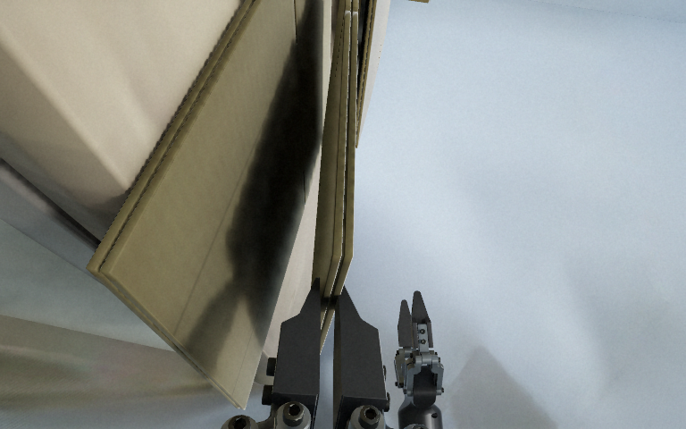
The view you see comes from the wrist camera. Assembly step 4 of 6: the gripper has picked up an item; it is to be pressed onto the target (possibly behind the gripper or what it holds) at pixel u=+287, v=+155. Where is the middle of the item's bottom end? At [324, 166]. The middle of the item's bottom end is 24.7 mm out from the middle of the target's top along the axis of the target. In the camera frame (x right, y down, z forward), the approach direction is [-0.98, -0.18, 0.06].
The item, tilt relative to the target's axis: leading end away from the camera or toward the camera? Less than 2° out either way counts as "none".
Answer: Toward

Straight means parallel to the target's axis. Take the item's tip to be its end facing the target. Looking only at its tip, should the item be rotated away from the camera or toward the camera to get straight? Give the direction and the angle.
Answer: Away from the camera, 9.4°

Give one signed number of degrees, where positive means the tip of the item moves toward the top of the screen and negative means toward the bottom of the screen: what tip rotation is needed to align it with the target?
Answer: 4.0

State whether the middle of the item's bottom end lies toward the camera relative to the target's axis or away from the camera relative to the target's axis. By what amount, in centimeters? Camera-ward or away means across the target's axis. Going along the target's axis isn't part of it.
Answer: Can't tell exactly from this view: somewhere between 1.30 cm toward and 0.00 cm. A closer look or another angle would help.

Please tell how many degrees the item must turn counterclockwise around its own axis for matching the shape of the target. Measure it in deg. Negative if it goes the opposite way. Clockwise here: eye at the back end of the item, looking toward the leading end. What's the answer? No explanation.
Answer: -0.4

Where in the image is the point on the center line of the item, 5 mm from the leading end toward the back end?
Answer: [332, 167]

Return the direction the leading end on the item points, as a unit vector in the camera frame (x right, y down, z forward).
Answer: [-0.99, -0.10, -0.09]
